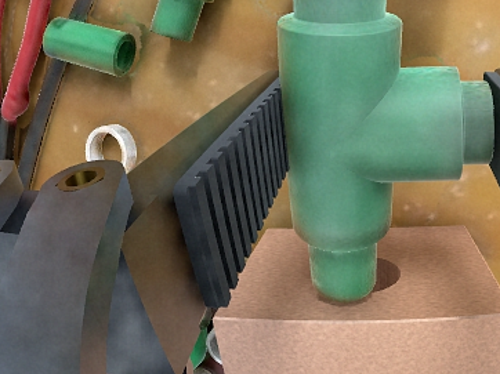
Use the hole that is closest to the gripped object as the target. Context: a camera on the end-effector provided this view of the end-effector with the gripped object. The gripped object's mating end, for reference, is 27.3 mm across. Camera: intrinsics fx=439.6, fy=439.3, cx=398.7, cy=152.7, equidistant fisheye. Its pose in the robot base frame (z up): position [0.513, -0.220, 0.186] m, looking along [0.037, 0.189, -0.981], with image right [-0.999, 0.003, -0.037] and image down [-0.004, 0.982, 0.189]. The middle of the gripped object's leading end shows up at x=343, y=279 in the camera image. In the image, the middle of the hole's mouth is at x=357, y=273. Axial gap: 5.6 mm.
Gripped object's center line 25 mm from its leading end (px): x=340, y=216
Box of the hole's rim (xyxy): [314, 255, 400, 294]
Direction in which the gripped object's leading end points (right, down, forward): [-0.04, 0.86, 0.50]
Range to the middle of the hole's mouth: 15.4 cm
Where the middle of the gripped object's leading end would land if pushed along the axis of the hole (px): x=344, y=294
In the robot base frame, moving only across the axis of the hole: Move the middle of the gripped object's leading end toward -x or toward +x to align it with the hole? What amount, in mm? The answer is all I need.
2.2 mm -x
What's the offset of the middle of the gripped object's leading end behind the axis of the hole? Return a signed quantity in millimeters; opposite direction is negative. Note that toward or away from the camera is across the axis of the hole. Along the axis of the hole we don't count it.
-14.9
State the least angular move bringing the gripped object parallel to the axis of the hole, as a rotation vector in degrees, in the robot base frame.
[19, 0, 3]
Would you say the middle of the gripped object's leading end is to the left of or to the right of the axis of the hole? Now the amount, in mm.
4.6 mm left
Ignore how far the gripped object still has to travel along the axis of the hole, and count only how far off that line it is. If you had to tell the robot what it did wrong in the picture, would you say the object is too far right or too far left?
I'd say it's too far left.
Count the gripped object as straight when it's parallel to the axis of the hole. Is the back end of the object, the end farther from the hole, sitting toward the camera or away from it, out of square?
Toward the camera
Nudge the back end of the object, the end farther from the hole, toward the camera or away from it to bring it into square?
Away from it
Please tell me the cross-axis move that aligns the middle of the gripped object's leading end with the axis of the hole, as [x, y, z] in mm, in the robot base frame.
[-2.2, 0.0, -15.4]
